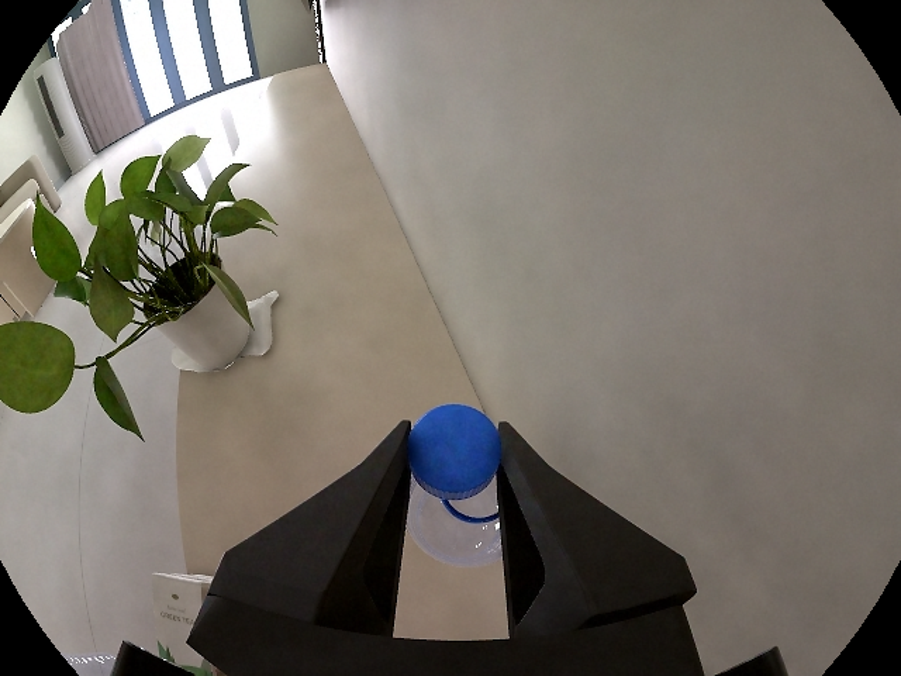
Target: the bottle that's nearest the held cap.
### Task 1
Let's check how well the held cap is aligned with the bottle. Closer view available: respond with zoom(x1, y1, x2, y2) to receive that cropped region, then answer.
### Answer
zoom(360, 360, 600, 600)
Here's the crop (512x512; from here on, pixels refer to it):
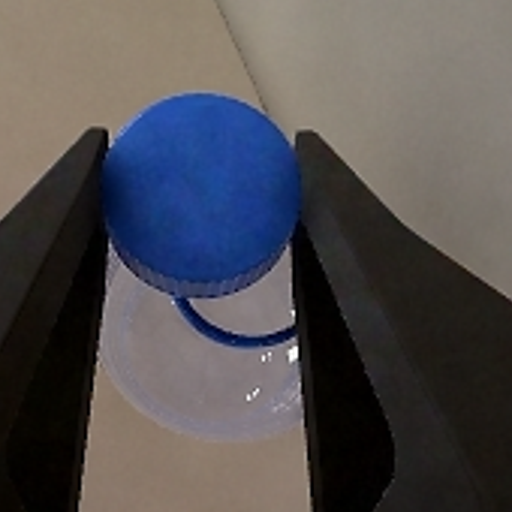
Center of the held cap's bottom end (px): (199, 206)
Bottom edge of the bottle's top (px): (261, 329)
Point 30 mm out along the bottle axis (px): (285, 200)
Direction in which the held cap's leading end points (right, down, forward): [-0.01, 0.58, 0.82]
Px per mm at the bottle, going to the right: 6.2
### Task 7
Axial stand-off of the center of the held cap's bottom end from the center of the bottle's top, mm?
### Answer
Unclear from nearly end-on: about 0 to 12 mm. A look from the side would settle it.
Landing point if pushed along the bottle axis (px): (198, 216)
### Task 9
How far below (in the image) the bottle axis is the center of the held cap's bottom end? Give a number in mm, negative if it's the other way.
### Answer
-5.9
